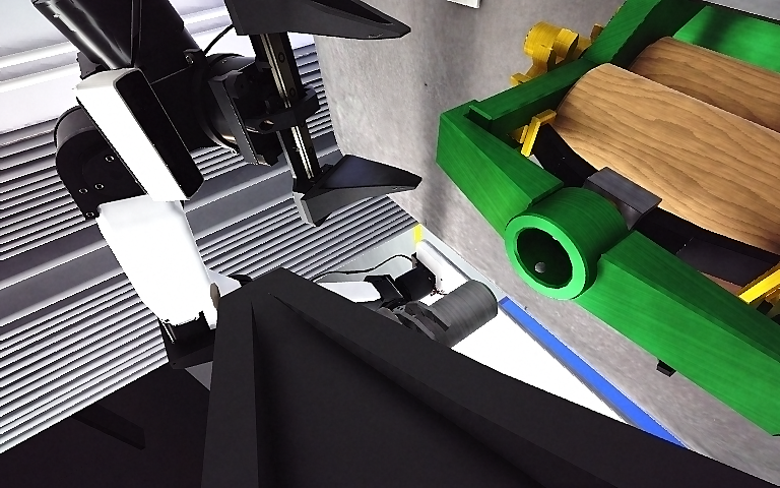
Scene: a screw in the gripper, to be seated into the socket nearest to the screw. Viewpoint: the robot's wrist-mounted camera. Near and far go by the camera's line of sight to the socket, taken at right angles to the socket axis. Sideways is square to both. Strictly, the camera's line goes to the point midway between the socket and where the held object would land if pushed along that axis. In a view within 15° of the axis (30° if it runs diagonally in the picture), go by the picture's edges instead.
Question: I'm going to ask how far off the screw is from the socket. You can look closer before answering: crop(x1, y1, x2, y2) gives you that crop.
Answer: crop(330, 130, 600, 400)
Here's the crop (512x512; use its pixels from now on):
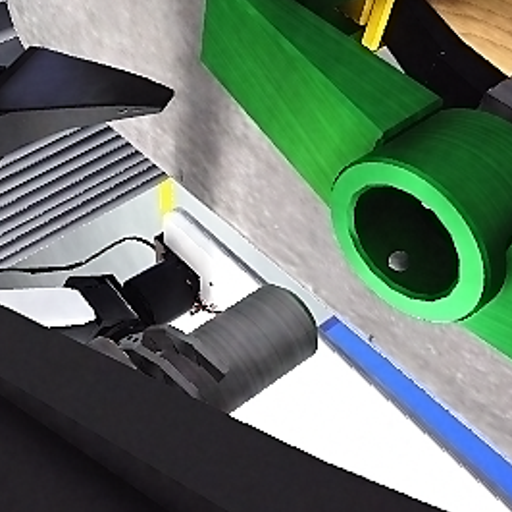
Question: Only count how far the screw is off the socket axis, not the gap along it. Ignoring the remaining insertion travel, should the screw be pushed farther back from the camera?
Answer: Yes.
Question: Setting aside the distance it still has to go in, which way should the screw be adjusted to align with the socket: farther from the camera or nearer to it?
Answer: Farther
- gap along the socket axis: 25 mm
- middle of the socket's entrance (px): [399, 243]
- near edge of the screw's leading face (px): [311, 303]
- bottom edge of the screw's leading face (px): [320, 350]
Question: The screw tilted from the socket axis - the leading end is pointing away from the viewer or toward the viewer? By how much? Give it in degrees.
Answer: toward, 1°
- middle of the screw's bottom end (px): [294, 314]
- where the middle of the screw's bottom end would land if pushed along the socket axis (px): [408, 236]
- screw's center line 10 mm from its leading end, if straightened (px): [242, 351]
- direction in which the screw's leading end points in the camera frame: [0.83, -0.45, 0.32]
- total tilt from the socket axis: 1°
